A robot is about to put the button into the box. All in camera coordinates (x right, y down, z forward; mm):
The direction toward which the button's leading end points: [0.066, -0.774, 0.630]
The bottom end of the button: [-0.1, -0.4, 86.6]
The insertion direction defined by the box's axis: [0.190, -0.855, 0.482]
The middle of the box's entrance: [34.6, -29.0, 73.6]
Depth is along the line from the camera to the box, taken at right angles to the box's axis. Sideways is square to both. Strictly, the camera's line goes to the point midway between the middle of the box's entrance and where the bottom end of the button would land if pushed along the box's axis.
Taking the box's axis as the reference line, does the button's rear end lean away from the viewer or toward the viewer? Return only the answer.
Toward

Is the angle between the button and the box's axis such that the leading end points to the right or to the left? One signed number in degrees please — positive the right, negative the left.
-8

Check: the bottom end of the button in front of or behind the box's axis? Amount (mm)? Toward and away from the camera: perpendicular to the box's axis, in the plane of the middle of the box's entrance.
21.8 mm behind

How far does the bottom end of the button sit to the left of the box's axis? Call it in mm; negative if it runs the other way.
33.2
